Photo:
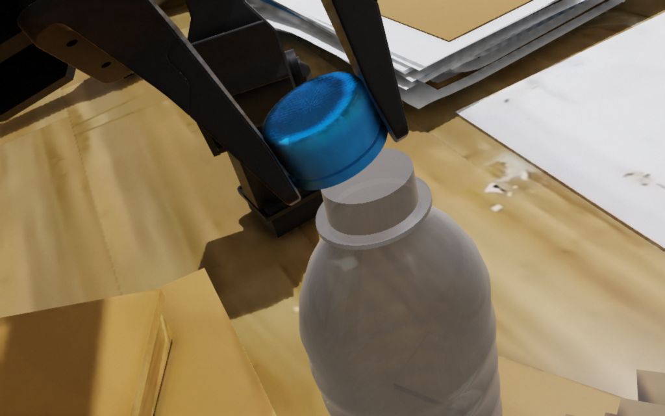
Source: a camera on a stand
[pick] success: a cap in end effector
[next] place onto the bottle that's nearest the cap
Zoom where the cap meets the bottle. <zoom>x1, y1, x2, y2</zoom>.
<zoom>240, 0, 520, 280</zoom>
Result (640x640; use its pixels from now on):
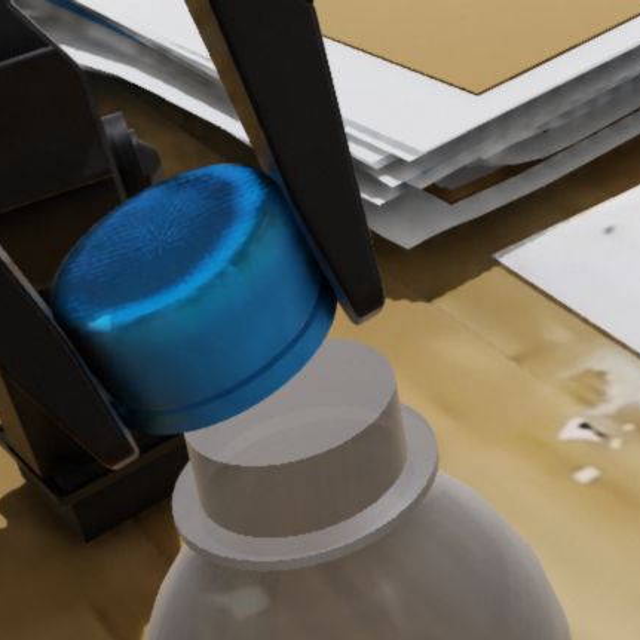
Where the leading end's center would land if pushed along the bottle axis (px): x=226, y=370
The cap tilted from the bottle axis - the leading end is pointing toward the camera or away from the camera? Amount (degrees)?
Away, 3 degrees
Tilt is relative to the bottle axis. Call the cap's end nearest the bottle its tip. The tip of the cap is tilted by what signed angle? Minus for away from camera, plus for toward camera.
-3°
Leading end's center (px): x=218, y=342
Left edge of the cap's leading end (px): x=105, y=399
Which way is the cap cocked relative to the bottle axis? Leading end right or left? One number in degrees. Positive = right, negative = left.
12
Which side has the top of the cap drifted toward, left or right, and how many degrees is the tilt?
Left, 12°
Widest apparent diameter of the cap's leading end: 258 px
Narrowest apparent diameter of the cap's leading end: 135 px
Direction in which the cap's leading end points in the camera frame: [0.45, 0.68, 0.58]
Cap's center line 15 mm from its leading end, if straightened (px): x=186, y=237
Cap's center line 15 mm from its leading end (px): x=162, y=250
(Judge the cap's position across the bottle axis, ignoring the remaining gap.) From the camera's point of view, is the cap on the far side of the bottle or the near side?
The far side
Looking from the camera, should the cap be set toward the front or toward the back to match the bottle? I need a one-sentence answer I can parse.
It should be set toward the front.
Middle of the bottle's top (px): x=287, y=398
